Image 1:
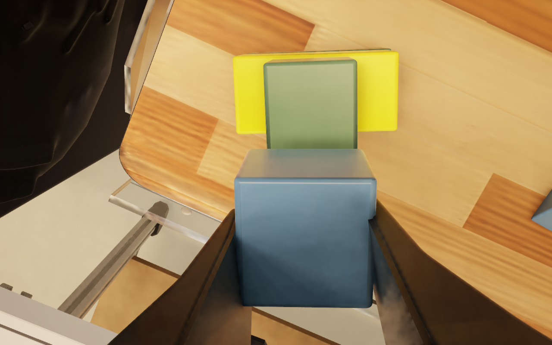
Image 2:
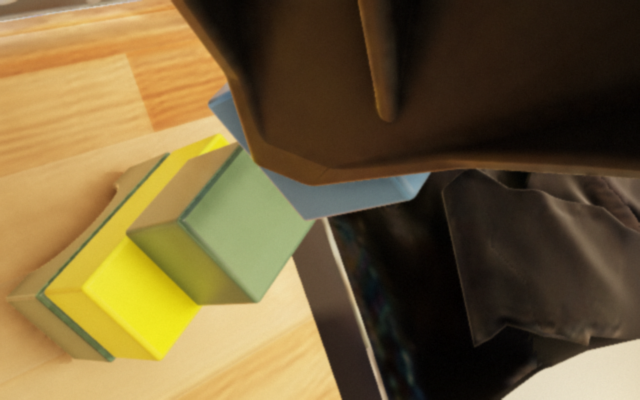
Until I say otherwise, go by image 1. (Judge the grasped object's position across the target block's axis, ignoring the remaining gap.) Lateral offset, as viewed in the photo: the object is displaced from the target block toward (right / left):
Left
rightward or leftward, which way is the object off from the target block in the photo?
leftward
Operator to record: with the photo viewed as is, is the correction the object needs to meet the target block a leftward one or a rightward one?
Rightward
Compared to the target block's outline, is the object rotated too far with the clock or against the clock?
with
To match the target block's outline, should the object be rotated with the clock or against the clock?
against
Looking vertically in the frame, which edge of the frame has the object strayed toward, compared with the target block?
The bottom edge
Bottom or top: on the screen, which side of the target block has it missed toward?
bottom
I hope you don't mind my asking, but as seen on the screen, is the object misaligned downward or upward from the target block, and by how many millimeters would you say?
Downward, 20.1 mm
